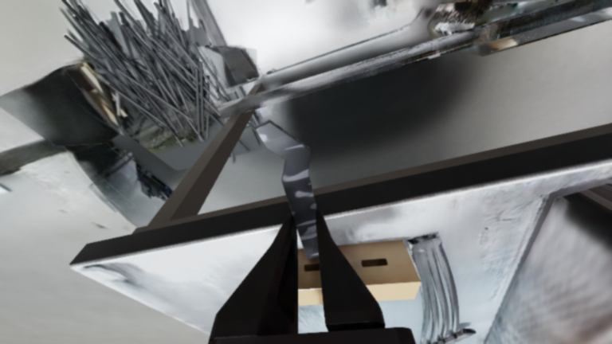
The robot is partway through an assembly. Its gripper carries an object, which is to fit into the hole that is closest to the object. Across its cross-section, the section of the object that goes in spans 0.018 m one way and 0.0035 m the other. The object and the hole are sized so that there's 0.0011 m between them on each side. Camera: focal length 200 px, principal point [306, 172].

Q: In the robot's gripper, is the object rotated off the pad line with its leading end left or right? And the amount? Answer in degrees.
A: 0°
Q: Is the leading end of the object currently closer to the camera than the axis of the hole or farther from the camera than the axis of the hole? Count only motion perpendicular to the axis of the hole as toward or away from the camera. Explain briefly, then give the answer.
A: Leading end at [316, 255], hole at [316, 267]
Gap along the axis ≈ 0.8 mm
Pushed straight in, it lands at [316, 255]
Its miss has a component of 10.6 px farther from the camera
Scale that way ≈ 1.12 px/mm
Offset = 10.6 / 1.12 = 9.5 mm
So: farther
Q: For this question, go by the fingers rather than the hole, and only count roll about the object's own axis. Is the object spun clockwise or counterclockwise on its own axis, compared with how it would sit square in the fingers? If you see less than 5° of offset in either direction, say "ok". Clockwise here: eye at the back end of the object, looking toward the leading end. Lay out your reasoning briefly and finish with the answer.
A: Across its leading end, its midline runs from [306, 258] to [326, 252]
Square in the fingers, that would run from [306, 256] to [326, 254]
So it's rolled about 11° counterclockwise
So: counterclockwise
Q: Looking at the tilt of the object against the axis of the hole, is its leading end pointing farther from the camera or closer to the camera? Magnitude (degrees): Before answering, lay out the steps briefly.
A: If it were straight, the object would be seen about 30° from end-on
It's seen about 30° from end-on
Its back end leans 30 - 30 = 0°
So: 0°
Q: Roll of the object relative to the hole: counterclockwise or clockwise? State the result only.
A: counterclockwise
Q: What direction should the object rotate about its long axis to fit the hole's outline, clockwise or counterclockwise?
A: clockwise
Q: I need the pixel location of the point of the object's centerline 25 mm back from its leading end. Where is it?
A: [312, 238]
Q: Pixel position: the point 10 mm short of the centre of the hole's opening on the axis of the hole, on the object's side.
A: [314, 261]
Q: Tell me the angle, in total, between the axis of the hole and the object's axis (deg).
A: 1
